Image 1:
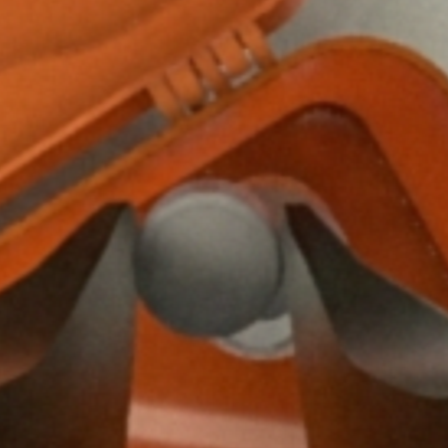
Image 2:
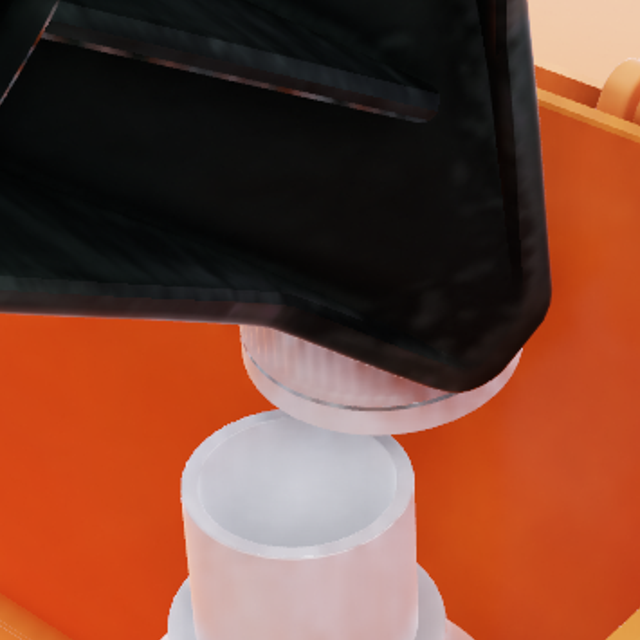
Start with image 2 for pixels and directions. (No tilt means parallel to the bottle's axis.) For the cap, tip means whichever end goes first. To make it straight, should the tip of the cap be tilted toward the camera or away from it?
The tip should be tilted 4.0° toward the camera.
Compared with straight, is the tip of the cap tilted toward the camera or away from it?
The tip is tilted 4.0° away from the camera.
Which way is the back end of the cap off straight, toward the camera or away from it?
Toward the camera, by 4.0°.
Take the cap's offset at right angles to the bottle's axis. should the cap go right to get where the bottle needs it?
no
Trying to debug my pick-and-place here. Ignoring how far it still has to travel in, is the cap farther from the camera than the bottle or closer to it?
Farther
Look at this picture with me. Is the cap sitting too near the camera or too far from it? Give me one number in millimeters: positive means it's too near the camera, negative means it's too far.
-12.9 mm
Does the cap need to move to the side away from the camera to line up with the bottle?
No
